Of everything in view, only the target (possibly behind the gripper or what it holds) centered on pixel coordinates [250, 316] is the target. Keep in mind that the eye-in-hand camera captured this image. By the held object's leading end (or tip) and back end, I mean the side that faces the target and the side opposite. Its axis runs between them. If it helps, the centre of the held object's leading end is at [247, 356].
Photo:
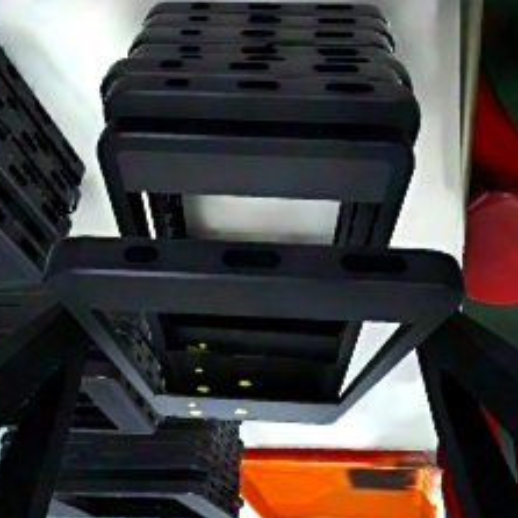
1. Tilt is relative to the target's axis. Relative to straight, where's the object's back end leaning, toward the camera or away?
It's leaning away from the camera.
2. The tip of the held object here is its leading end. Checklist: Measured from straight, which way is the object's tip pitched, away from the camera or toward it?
The tip is pitched 10.3° toward the camera.
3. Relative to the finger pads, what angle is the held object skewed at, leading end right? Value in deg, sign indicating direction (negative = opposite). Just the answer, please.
2.0
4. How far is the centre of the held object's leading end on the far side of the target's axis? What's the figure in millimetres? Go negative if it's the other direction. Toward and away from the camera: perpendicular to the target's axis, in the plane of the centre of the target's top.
-5.2
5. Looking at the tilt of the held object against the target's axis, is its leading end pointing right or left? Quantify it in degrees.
left, 1.8 deg
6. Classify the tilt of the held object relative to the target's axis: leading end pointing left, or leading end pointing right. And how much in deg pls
left, 1.8 deg
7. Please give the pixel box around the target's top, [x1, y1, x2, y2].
[86, 131, 426, 412]
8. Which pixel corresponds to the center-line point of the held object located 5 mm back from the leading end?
[246, 374]
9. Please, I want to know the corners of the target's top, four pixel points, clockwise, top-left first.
[86, 131], [426, 143], [335, 412], [166, 399]
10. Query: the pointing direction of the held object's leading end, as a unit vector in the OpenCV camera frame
[0.05, -0.81, 0.59]
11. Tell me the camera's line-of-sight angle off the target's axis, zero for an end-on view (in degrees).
62.3 deg
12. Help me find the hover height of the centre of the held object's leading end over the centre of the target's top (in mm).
15.9 mm
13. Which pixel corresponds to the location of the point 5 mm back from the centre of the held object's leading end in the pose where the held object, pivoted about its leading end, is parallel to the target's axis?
[246, 373]
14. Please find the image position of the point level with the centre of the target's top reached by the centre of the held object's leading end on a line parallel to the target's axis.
[250, 309]
